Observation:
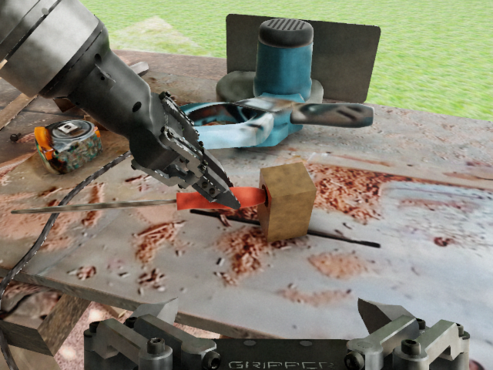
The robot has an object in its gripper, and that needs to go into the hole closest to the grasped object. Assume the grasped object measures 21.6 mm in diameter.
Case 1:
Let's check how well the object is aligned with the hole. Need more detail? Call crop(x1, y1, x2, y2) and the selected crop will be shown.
crop(190, 150, 290, 250)
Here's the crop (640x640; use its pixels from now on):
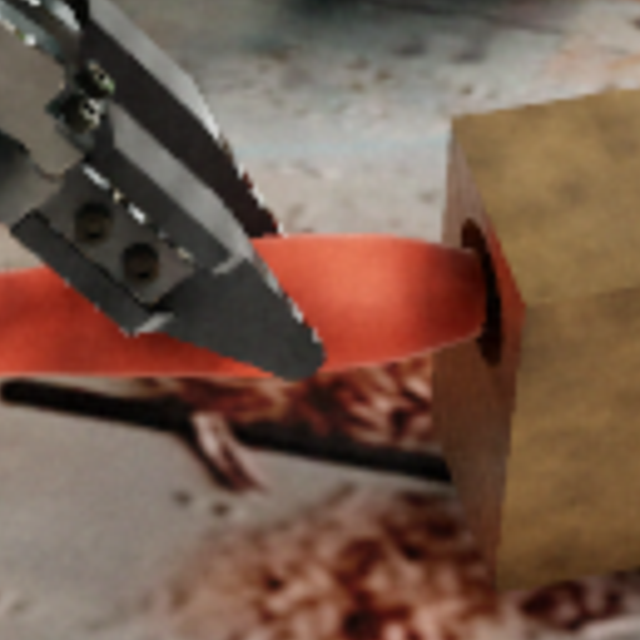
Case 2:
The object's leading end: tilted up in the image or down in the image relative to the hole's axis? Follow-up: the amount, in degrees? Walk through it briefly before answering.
Leading end at [474, 292]
50 mm back along its center line: [161, 312]
If it were straight, that would be at [165, 346]
The difference has a component of 33.8 px up in the image
At about 6.45 px/mm, that's 33.8 / 6.45 = 5.2 mm
Its rear end leans asin(5.2 / 50) = 6° that way, so its leading end points down in the image
Answer: 6 deg down
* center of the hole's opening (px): [481, 292]
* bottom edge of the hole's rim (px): [494, 368]
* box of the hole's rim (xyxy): [459, 217, 504, 368]
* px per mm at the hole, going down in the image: 6.3
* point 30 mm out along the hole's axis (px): [297, 324]
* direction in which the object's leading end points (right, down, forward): [0.98, -0.06, 0.19]
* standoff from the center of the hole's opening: 1.2 mm
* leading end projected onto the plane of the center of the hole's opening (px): [481, 291]
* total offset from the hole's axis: 0.4 mm
